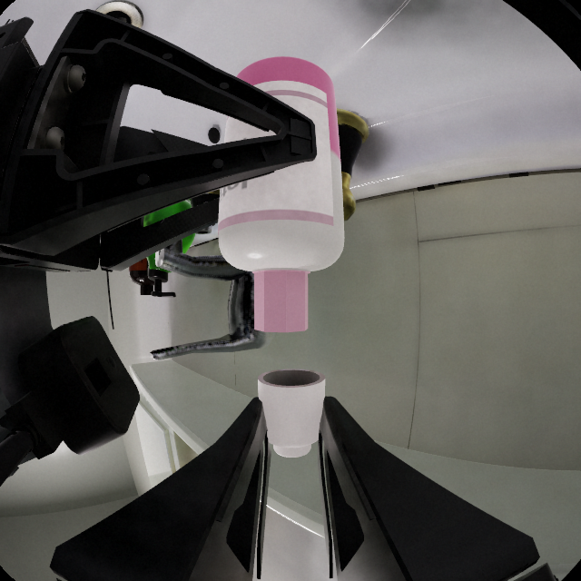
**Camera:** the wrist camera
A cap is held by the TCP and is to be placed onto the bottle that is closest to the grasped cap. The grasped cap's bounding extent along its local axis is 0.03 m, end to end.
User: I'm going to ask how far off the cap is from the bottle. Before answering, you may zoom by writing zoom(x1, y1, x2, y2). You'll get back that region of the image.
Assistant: zoom(210, 290, 410, 490)
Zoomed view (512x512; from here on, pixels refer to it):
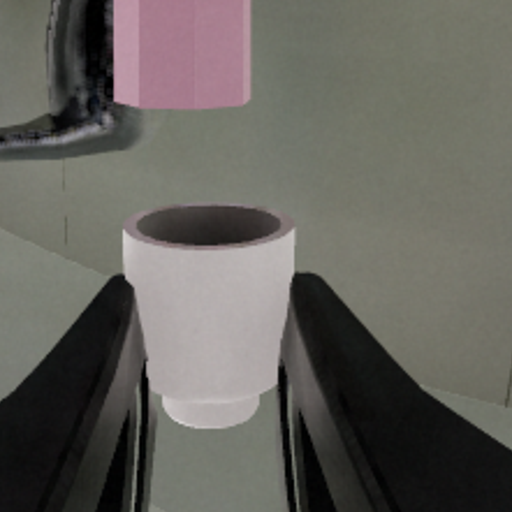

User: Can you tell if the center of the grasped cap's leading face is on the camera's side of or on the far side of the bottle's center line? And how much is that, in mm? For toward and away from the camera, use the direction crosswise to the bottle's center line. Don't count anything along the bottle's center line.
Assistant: Can't tell exactly from this view: somewhere between 8.0 mm to the camera's side and 3.0 mm to the far side. I'd look again from closer, or from another side.
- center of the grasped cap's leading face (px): [208, 223]
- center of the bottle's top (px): [183, 100]
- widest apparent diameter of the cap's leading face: 172 px
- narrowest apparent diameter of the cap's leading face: 48 px
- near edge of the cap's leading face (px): [210, 250]
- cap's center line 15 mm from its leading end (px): [209, 321]
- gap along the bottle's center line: 17.1 mm
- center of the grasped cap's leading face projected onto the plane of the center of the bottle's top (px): [208, 101]
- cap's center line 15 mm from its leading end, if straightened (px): [209, 321]
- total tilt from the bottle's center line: 1 degree
